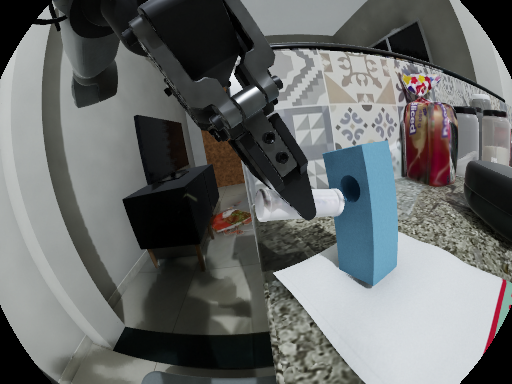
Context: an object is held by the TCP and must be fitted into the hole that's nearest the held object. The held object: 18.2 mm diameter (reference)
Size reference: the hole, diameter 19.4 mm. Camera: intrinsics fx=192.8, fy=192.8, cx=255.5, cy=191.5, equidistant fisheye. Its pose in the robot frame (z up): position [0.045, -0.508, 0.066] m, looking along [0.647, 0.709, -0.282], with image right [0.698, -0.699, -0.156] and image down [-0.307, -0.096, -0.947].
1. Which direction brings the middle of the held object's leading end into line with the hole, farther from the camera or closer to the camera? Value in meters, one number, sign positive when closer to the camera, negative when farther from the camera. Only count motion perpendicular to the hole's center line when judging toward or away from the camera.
+0.0035
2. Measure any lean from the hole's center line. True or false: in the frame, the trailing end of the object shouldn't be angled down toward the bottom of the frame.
False
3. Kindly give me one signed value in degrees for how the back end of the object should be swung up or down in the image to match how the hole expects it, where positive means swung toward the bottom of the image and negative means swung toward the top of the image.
+14°
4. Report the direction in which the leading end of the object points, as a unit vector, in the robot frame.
[0.85, -0.47, -0.22]
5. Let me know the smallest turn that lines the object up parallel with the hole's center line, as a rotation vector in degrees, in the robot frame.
[-5, -12, 5]
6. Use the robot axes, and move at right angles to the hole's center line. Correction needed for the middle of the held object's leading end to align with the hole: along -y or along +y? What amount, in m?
0.0007 m -y
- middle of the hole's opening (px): [349, 189]
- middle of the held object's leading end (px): [335, 202]
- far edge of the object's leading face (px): [327, 205]
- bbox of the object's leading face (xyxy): [327, 188, 344, 216]
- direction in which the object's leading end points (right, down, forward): [0.96, -0.01, 0.28]
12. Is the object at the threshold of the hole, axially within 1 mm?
no
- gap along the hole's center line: 0.0130 m
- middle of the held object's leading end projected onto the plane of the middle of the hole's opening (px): [348, 197]
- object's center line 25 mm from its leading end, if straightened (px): [305, 213]
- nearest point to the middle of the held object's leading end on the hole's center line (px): [336, 193]
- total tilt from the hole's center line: 14°
